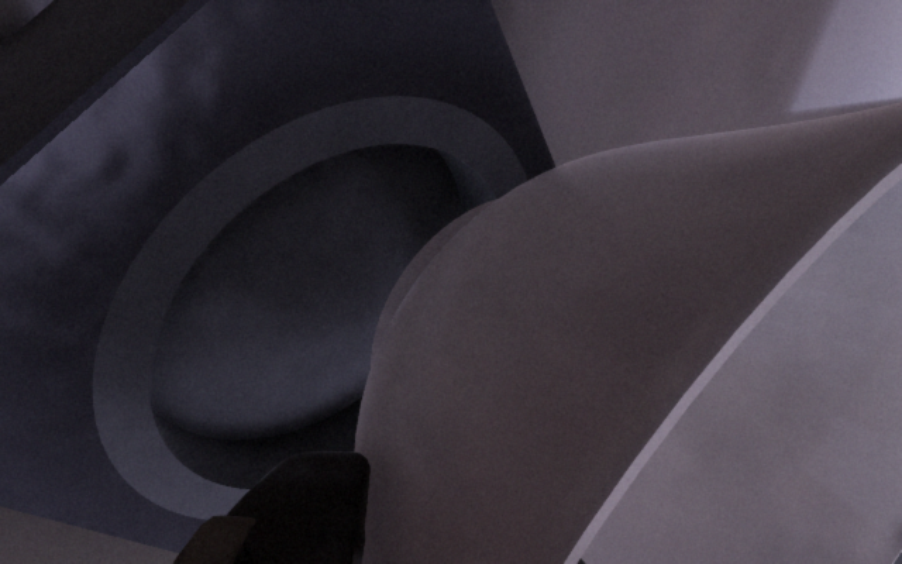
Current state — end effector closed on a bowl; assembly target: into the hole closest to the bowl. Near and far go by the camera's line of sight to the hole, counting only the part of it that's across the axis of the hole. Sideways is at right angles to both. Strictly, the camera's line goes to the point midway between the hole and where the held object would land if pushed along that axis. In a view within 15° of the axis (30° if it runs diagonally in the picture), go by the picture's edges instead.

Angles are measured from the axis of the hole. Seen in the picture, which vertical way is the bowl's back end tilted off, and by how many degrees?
Up, 1.7°
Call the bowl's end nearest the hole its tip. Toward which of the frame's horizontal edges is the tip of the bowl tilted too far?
Toward the bottom edge
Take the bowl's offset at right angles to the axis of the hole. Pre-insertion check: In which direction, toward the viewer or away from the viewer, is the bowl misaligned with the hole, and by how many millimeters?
Away from the viewer, 6.7 mm
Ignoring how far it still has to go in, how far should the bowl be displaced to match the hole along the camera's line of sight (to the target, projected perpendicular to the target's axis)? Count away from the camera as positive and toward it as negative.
-6.7 mm
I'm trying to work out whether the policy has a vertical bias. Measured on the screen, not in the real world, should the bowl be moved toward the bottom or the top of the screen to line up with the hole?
Bottom
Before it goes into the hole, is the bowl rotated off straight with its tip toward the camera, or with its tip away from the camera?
It's rotated with its tip away from the camera.
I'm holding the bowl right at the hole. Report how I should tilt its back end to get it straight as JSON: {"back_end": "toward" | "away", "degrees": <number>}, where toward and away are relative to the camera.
{"back_end": "away", "degrees": 7.0}
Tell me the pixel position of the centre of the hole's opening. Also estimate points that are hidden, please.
[357, 333]
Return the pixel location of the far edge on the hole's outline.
[440, 398]
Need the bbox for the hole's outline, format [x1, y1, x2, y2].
[149, 144, 506, 488]
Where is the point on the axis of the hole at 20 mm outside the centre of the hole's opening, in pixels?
[412, 390]
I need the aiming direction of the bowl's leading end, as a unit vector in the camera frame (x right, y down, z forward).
[-0.58, -0.42, 0.70]
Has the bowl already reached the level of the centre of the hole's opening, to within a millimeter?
No
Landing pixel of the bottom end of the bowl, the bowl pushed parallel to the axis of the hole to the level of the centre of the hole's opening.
[435, 279]
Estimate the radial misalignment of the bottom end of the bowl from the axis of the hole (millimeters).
20.9 mm
